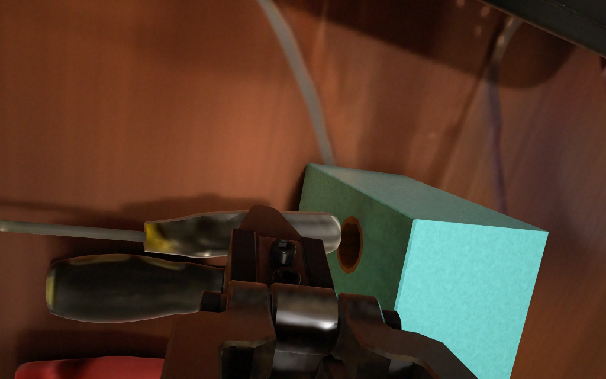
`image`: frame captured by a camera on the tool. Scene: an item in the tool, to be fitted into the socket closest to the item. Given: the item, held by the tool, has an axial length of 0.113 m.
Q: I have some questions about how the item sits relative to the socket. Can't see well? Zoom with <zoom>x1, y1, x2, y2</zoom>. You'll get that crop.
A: <zoom>180, 110, 420, 350</zoom>
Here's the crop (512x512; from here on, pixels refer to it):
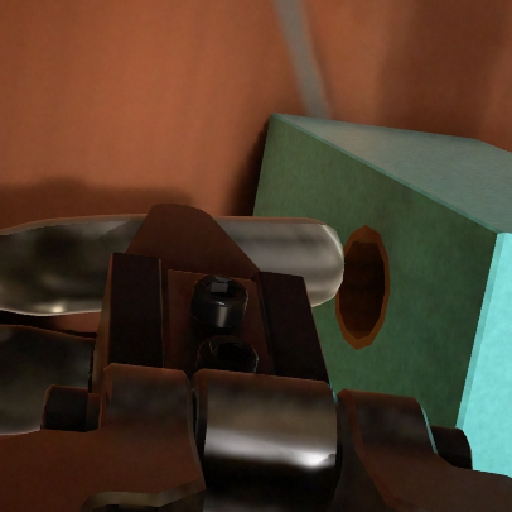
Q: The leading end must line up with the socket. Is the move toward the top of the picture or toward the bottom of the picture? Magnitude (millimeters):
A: 3.1 mm down
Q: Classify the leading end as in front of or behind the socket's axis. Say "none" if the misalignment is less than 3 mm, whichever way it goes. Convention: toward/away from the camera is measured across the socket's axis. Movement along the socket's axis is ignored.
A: In front
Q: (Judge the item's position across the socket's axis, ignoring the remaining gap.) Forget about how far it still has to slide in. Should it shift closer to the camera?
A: No
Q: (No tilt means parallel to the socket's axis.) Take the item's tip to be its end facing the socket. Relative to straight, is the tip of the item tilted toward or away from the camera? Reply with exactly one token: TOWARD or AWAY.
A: AWAY
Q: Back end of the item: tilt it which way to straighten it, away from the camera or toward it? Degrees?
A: Away from the camera, 2°
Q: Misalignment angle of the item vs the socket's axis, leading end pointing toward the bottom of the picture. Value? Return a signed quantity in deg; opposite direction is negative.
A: -3
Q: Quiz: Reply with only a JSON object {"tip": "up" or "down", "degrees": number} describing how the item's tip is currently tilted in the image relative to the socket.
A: {"tip": "up", "degrees": 3}
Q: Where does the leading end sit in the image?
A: [332, 263]
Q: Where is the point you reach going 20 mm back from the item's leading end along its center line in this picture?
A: [198, 261]
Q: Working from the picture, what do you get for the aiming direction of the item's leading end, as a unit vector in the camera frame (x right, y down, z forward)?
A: [0.92, 0.04, 0.39]
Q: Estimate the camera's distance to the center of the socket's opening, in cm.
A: 16.6 cm
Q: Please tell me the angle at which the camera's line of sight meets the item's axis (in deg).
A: 63
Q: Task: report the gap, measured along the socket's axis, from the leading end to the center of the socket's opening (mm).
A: 7.1
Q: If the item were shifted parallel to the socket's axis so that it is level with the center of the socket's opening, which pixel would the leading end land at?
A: [376, 266]
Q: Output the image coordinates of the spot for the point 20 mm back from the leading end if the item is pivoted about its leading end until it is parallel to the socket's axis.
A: [198, 252]
